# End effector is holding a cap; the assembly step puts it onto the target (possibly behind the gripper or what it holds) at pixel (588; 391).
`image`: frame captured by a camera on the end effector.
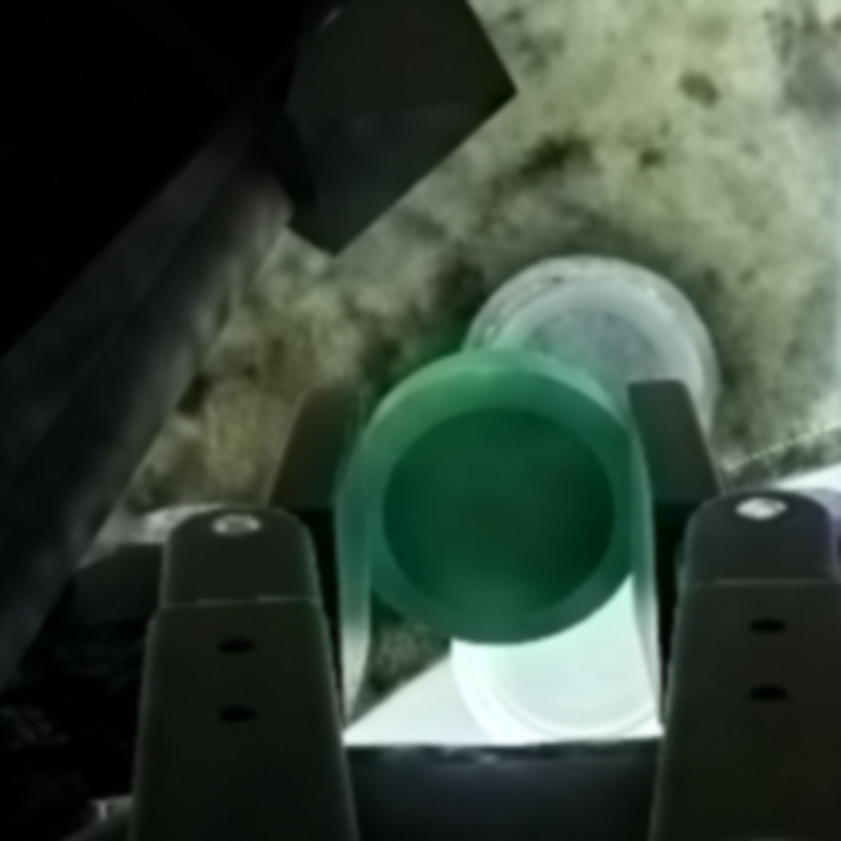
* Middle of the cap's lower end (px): [497, 484]
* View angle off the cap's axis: 21 degrees
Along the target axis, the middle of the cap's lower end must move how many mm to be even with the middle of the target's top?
Hard to tell when looking along the axis: about 0 to 20 mm. A side view would help.
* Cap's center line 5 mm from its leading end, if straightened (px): [496, 492]
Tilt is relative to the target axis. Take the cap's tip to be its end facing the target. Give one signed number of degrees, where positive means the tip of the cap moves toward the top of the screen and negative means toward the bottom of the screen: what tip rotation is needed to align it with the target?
-11
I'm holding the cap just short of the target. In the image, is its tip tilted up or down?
Up
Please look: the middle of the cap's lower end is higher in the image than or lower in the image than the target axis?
Lower
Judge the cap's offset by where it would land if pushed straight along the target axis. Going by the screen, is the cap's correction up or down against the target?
The correction is up on the screen.
